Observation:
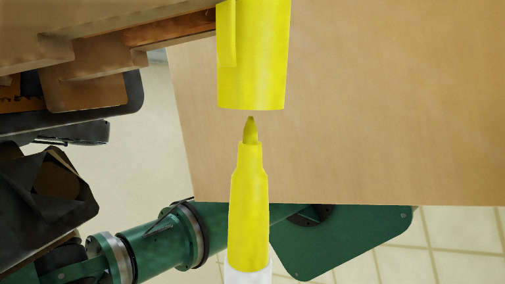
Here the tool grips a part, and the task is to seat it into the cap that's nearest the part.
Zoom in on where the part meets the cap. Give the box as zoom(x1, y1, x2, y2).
zoom(150, 50, 330, 230)
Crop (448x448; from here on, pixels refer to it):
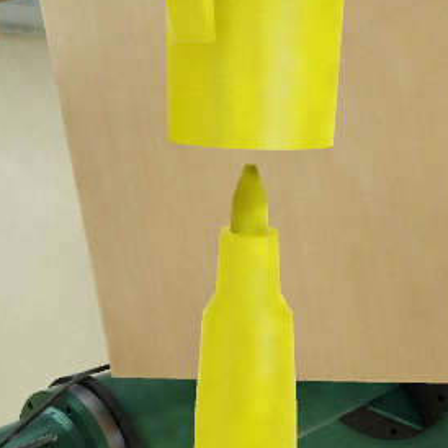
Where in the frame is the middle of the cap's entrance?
(250, 141)
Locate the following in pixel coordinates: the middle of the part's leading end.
(250, 164)
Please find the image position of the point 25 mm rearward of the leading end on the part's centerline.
(245, 419)
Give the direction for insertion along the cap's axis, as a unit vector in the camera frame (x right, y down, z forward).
[0.03, -0.98, -0.19]
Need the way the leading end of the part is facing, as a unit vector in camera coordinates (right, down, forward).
[0.02, -0.97, -0.26]
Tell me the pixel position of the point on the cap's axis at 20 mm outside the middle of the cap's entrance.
(242, 377)
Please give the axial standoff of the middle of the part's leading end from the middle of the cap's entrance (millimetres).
3 mm
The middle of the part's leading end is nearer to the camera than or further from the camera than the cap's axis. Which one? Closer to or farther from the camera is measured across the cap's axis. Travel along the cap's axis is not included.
further
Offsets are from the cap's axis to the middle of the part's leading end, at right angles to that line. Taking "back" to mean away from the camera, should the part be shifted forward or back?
forward
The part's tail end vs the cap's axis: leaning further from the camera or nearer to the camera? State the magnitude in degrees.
further, 4 degrees
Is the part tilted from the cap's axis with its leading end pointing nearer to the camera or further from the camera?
nearer
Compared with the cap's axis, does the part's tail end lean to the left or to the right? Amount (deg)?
right, 1 degree
